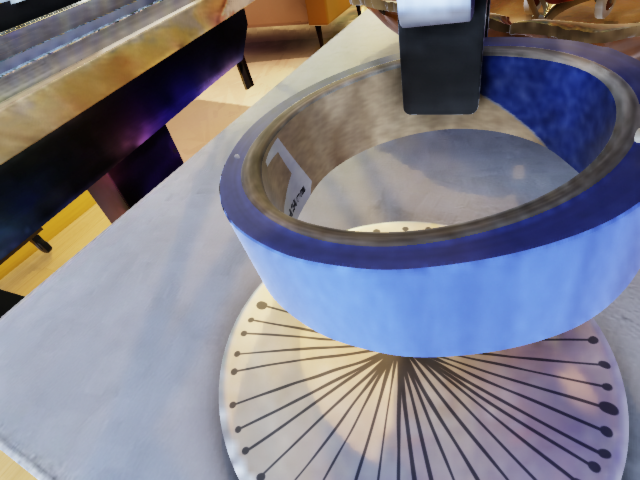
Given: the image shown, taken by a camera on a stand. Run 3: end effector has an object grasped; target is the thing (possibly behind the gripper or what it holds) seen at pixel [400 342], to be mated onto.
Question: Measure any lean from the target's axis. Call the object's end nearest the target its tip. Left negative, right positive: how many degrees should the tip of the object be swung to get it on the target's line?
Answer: -6°

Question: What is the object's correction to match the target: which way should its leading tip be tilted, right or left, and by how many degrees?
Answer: Left, 6 degrees

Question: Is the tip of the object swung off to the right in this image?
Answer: Yes.

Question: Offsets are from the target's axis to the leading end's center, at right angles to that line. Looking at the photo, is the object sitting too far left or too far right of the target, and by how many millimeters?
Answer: Too far right, 6 mm

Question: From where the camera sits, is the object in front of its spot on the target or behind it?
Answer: behind

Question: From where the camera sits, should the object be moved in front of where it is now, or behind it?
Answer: in front

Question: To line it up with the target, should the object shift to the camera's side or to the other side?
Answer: the camera's side
